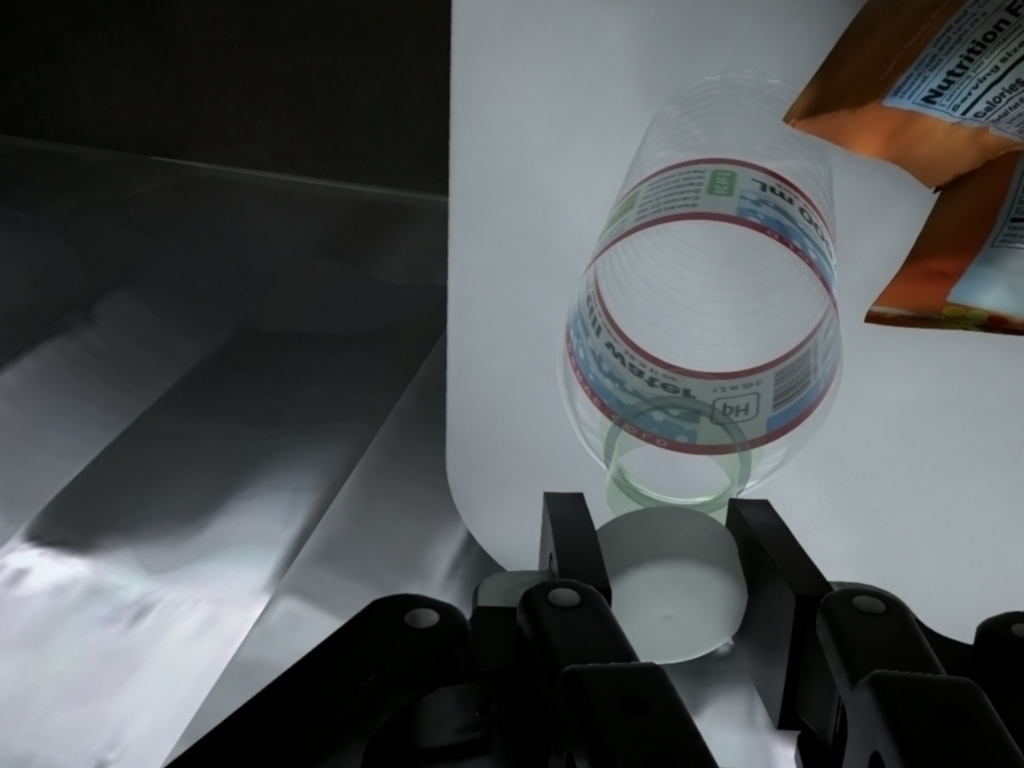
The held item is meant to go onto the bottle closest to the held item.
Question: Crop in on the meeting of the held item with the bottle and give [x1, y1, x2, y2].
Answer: [490, 280, 870, 660]
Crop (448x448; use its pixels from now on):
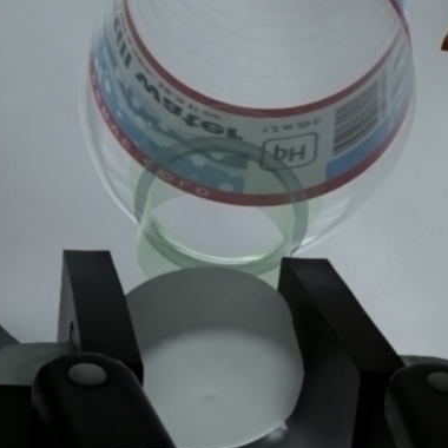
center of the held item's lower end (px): (196, 334)
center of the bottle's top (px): (219, 213)
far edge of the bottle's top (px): (206, 278)
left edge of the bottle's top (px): (133, 195)
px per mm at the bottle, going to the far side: 4.9
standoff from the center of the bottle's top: 26.6 mm
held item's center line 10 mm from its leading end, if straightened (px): (187, 384)
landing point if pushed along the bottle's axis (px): (218, 224)
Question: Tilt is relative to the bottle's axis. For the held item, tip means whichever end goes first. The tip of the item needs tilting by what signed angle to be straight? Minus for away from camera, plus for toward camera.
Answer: -3°
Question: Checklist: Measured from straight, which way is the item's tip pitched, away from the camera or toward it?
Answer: The tip is pitched 3° toward the camera.
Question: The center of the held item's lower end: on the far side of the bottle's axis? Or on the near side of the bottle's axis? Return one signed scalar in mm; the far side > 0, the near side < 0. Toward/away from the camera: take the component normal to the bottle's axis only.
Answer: 2.2
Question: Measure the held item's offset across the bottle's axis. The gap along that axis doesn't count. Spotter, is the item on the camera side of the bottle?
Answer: No
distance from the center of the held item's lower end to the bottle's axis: 2.3 mm
